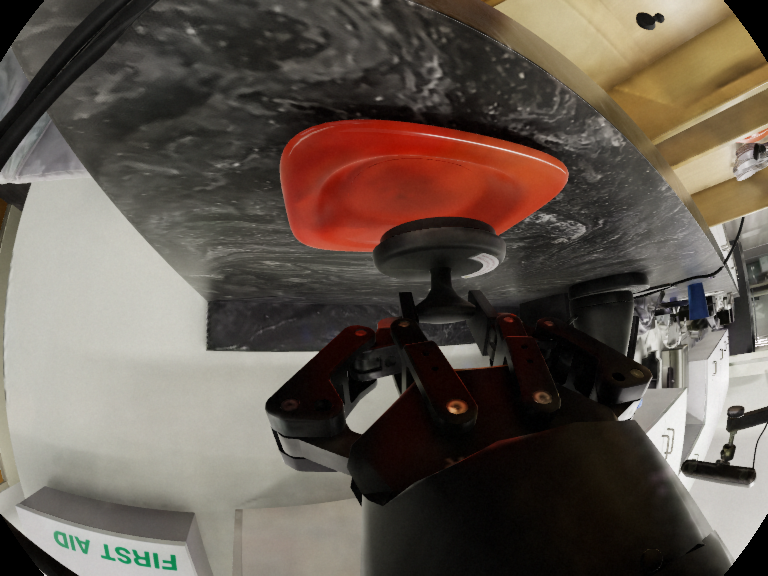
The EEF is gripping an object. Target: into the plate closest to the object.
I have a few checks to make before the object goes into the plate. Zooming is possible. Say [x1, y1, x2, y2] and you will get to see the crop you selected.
[230, 30, 640, 440]
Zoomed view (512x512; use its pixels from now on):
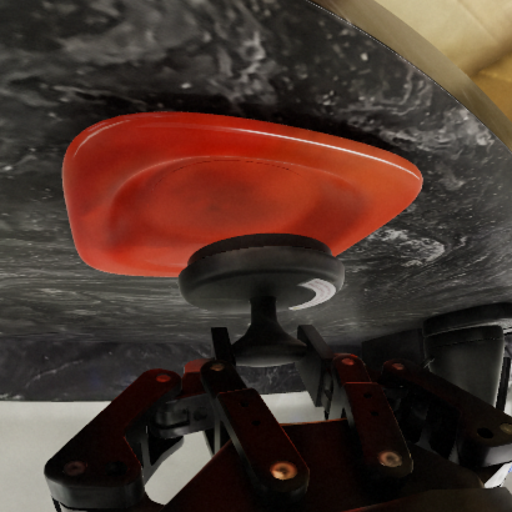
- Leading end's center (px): (260, 263)
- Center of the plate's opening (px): (230, 233)
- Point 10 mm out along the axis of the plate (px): (232, 252)
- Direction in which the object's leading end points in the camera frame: [-0.03, -0.98, 0.20]
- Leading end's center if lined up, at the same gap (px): (233, 266)
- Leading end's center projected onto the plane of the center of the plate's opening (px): (256, 229)
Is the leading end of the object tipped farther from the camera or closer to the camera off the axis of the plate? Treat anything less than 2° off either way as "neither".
neither
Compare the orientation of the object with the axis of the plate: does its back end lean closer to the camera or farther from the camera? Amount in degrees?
1° closer
